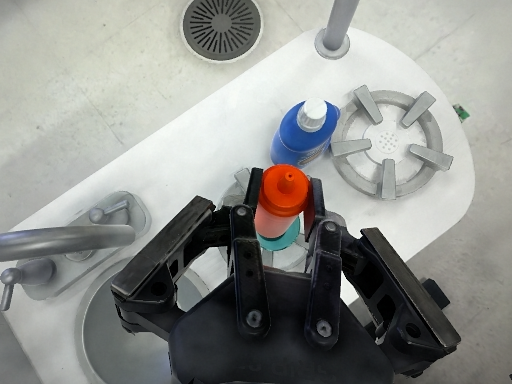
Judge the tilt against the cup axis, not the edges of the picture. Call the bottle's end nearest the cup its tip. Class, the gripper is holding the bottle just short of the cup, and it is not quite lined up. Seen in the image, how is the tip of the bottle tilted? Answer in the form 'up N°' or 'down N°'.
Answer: down 10°
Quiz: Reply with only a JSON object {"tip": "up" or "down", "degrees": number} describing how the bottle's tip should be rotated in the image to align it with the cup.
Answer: {"tip": "up", "degrees": 10}
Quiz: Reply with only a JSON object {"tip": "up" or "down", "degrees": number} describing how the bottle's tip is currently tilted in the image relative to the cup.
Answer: {"tip": "down", "degrees": 10}
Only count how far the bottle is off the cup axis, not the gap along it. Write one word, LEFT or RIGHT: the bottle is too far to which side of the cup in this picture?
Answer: LEFT
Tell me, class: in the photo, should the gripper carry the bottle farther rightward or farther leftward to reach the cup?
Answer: It should carry it farther rightward.
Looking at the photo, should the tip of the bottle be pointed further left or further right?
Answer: It should be pointed further right.
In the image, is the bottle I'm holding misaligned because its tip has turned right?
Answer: No
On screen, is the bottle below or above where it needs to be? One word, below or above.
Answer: above
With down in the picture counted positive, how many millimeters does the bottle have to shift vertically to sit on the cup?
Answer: 4.8 mm
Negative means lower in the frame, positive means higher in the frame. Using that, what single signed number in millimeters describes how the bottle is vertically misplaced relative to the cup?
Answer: +4.8 mm
